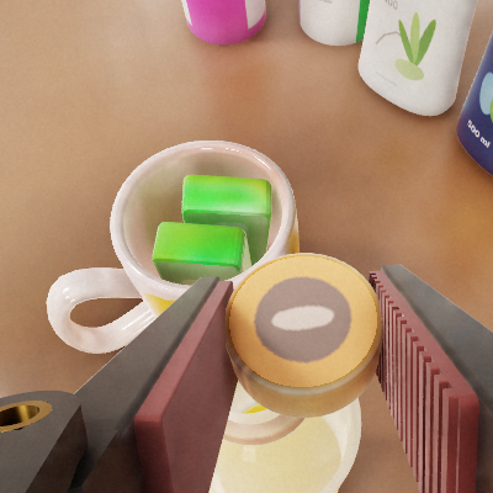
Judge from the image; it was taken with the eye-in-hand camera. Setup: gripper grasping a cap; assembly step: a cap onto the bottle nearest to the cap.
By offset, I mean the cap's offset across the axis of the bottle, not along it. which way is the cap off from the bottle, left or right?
right

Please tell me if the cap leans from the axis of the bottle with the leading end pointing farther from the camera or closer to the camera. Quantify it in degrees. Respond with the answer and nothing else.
4.6° closer

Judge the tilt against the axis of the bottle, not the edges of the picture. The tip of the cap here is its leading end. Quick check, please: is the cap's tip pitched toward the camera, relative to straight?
Yes

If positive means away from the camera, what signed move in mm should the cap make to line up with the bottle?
+4.2 mm

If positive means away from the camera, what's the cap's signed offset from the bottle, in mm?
-4.2 mm
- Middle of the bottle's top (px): (251, 375)
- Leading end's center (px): (305, 347)
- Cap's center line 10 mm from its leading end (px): (303, 326)
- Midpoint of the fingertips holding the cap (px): (303, 322)
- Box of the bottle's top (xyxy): [189, 318, 314, 438]
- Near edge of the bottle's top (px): (261, 437)
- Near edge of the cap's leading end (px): (319, 417)
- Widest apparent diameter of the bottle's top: 126 px
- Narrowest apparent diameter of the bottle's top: 117 px
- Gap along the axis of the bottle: 25.8 mm
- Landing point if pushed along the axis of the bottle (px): (305, 381)
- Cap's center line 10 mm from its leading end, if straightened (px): (304, 329)
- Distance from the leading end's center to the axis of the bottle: 14.5 mm
